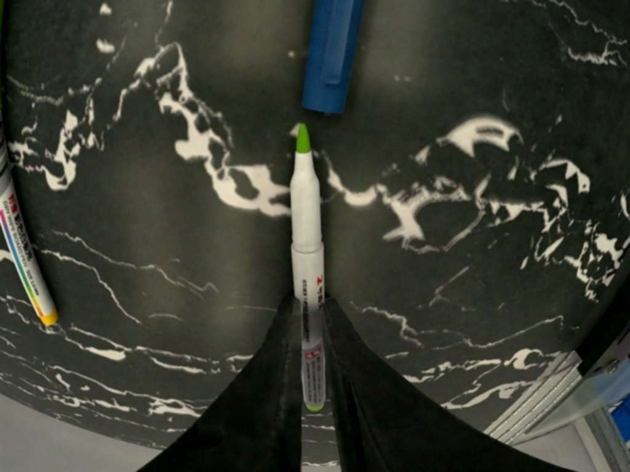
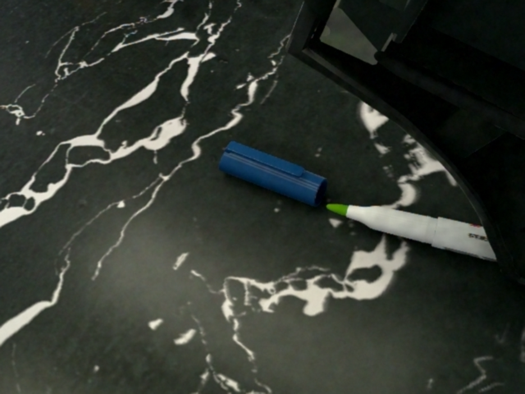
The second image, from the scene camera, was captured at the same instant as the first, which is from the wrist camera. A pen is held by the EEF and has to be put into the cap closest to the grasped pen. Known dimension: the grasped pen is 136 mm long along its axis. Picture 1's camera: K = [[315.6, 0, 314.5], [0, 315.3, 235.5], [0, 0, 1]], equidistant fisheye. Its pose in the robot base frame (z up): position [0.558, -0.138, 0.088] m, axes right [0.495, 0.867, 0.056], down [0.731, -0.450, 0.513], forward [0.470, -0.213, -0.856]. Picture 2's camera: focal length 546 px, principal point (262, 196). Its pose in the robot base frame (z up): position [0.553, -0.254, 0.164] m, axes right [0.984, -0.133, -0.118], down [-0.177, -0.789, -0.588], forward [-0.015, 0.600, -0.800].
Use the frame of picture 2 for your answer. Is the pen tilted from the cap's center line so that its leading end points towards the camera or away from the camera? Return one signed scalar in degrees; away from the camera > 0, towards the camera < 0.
-5
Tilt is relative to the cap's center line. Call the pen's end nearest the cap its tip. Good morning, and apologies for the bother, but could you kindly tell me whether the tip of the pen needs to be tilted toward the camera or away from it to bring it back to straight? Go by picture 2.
Away
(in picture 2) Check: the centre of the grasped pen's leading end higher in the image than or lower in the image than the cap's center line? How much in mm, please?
Lower, 4 mm
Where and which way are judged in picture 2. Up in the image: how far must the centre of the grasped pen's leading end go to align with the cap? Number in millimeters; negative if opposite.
+4
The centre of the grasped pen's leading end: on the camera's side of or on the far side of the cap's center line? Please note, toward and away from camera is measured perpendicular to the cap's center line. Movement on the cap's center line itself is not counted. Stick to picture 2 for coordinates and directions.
Camera's side
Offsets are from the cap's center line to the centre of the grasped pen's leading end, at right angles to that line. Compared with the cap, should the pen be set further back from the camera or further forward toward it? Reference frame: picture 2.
Further back
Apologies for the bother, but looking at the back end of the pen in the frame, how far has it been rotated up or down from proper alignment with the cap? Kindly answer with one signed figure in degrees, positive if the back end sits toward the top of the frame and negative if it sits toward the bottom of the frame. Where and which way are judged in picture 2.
+8°
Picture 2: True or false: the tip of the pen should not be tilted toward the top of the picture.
False
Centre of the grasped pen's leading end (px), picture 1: (302, 123)
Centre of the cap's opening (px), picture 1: (322, 108)
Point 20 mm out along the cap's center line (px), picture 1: (311, 179)
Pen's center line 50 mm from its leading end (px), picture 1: (308, 277)
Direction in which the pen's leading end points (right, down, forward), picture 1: [-0.02, -0.86, -0.52]
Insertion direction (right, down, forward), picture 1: [0.14, -0.85, -0.51]
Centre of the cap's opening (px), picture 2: (321, 192)
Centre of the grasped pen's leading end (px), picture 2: (326, 206)
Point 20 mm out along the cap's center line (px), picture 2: (373, 212)
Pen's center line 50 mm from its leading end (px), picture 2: (476, 241)
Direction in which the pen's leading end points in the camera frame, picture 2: [-0.93, -0.22, 0.30]
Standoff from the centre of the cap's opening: 4 mm
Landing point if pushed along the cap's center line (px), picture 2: (315, 201)
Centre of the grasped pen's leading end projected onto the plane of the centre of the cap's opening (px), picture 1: (304, 106)
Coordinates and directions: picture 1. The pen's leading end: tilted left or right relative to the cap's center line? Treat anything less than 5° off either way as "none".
Left
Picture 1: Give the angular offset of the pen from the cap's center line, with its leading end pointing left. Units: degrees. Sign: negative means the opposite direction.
+10
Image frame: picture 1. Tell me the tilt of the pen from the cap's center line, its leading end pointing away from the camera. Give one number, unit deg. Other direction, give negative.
-1
